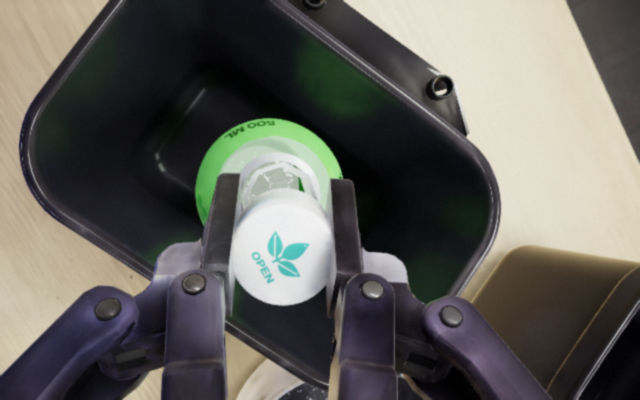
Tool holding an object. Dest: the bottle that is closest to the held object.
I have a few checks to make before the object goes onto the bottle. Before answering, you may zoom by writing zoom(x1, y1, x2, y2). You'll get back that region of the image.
zoom(160, 120, 380, 340)
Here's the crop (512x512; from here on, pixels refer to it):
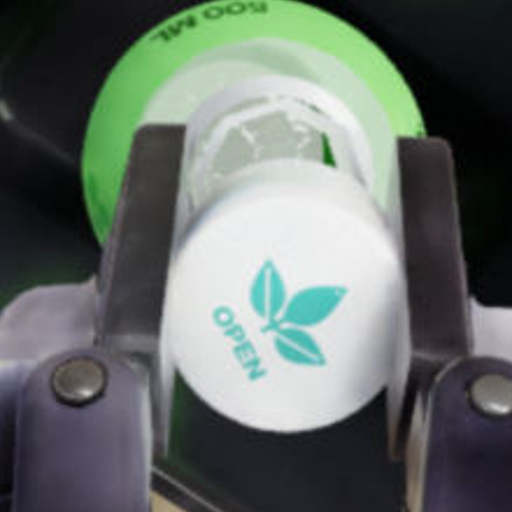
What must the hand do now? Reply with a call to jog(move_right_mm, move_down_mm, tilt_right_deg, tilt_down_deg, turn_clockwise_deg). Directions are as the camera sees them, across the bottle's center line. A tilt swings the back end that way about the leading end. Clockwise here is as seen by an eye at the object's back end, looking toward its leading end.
jog(-0.2, -10.6, 4, -10, 0)
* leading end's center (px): (288, 266)
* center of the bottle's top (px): (281, 183)
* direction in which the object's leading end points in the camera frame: [-0.07, -0.23, 0.97]
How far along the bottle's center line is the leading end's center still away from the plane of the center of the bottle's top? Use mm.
Unclear from nearly end-on: roughly 6 to 23 mm. A side view would settle it.
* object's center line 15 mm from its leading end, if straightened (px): (298, 280)
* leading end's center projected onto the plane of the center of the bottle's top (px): (283, 259)
